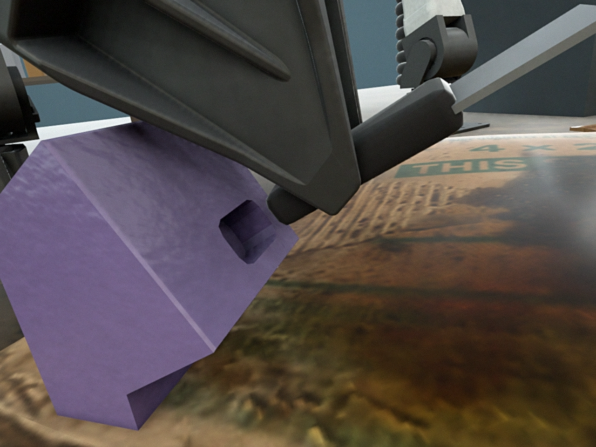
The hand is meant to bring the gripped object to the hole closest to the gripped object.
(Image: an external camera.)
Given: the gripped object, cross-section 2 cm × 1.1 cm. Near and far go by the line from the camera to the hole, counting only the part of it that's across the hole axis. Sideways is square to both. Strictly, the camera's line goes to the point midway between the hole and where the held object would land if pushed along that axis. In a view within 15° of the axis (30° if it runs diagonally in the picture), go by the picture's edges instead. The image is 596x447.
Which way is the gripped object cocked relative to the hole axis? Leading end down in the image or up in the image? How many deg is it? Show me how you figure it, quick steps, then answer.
Leading end at [279, 203]
50 mm back along its center line: [431, 111]
If it were straight, that would be at [426, 102]
The difference has a component of 9.8 px down in the image
At about 4.07 px/mm, that's 9.8 / 4.07 = 2.4 mm
Its tail end leans asin(2.4 / 50) = 3° that way, so its leading end points up in the image
Answer: Up, 3°
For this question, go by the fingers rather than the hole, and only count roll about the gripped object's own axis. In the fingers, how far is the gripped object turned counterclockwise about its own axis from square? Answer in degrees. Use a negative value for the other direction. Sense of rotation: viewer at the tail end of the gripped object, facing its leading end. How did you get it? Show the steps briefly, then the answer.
Across its leading end, its midline runs from [269, 190] to [288, 214]
Square in the fingers, that would run from [269, 190] to [288, 215]
So it's rolled about 1° counterclockwise
Answer: 1
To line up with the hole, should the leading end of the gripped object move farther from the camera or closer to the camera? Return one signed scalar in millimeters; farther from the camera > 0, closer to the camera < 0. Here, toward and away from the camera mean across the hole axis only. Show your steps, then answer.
Leading end at [279, 203], hole at [250, 229]
Gap along the axis ≈ 8.4 mm
Pushed straight in, it lands at [259, 216]
Its miss has a component of 15.6 px farther from the camera
Scale that way ≈ 1.78 px/mm
Offset = 15.6 / 1.78 = 8.8 mm
Answer: -8.8
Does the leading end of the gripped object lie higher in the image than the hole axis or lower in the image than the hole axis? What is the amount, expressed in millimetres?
Higher, 1.8 mm
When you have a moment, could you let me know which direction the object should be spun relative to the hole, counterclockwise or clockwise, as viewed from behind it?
Clockwise
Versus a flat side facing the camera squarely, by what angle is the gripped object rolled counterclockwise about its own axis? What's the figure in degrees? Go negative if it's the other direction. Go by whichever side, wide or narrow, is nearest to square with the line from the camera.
15
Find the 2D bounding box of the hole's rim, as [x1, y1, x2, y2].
[219, 199, 275, 263]
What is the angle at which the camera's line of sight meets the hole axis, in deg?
56°
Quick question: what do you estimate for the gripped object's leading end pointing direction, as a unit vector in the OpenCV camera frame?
[-0.77, 0.43, 0.47]
